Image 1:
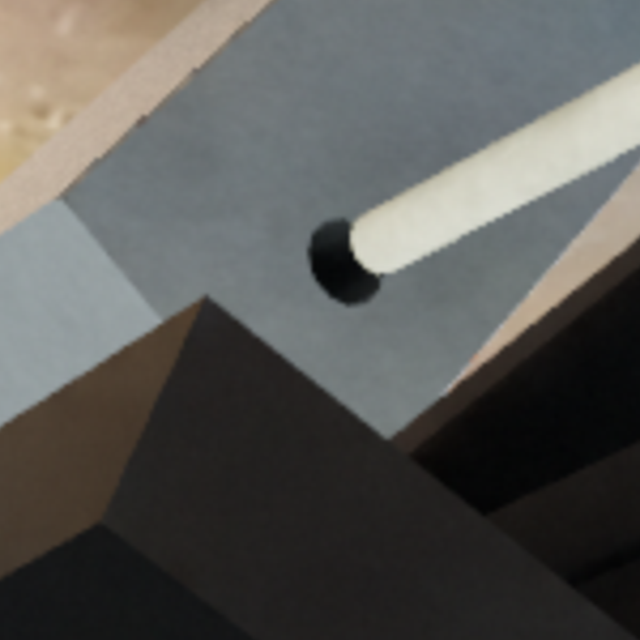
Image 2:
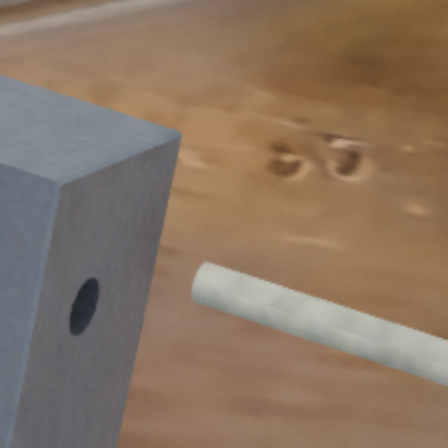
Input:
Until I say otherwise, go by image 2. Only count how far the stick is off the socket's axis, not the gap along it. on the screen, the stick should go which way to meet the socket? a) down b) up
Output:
a
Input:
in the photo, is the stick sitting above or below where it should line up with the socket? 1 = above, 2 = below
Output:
1
